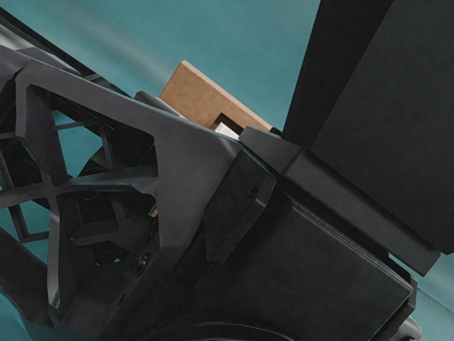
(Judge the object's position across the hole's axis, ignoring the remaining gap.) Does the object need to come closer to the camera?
Yes.

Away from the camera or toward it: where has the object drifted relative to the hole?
Away from it
